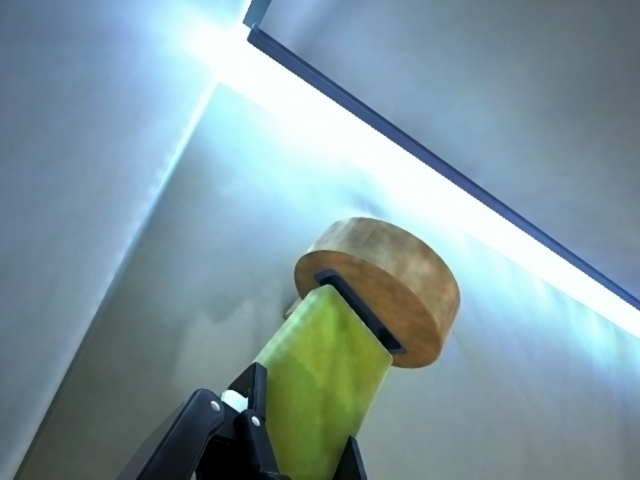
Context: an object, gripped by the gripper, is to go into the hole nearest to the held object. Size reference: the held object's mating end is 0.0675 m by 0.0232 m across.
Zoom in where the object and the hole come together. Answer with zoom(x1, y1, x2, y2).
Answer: zoom(200, 220, 460, 480)
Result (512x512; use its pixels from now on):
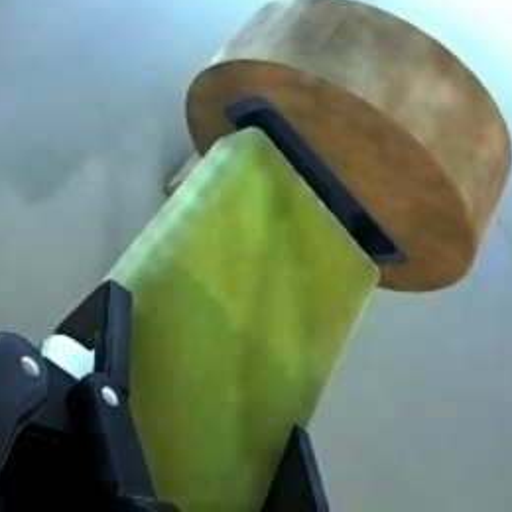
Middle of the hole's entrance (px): [314, 185]
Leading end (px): [301, 202]
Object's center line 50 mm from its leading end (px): [221, 329]
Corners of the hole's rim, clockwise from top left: [230, 119], [269, 105], [401, 254], [353, 255]
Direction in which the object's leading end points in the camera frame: [0.52, -0.55, 0.65]
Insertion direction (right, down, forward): [0.55, -0.61, 0.57]
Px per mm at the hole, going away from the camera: 1.5
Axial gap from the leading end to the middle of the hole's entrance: 8.0 mm
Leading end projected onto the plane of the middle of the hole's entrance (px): [313, 184]
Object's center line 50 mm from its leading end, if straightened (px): [216, 332]
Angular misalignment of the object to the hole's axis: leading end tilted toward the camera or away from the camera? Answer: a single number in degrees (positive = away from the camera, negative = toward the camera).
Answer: 6
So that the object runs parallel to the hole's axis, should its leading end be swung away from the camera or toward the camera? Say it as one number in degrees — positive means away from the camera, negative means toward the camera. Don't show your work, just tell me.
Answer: -6
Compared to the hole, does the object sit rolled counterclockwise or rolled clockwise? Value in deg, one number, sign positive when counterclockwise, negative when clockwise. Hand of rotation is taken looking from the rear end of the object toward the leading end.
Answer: 0
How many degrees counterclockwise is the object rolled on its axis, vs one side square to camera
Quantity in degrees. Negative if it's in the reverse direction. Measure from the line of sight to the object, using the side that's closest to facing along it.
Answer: -27
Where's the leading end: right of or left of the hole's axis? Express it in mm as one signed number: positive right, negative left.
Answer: -0.4
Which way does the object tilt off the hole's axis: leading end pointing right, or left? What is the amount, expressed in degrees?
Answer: Left, 1°
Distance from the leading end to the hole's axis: 0.4 mm
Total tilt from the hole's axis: 6°
